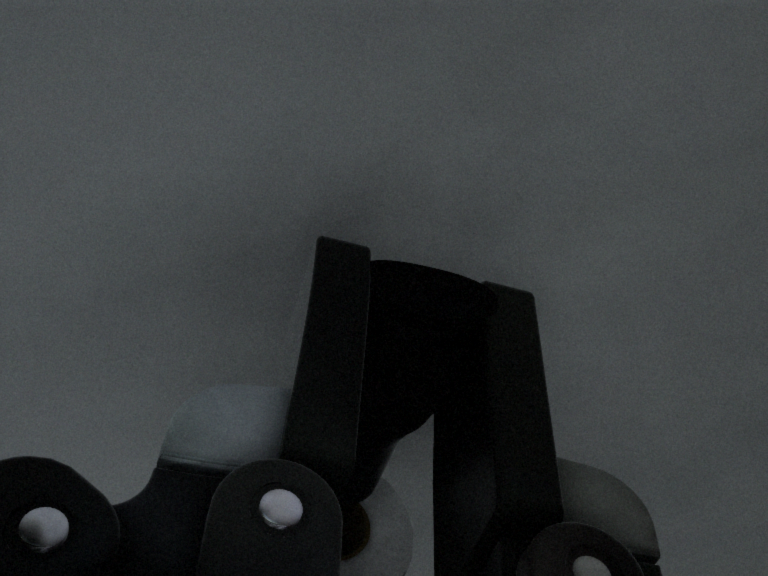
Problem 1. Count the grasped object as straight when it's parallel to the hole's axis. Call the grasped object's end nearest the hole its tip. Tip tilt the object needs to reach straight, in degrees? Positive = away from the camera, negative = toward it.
-7°

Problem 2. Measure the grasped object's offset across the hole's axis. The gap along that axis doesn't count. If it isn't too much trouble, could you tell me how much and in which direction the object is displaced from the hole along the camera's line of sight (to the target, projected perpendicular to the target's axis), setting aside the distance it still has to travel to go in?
2 mm away from the camera

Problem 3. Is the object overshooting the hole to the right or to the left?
left

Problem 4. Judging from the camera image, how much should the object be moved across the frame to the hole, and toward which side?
1 mm toward the right

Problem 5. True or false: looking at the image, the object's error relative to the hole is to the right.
False
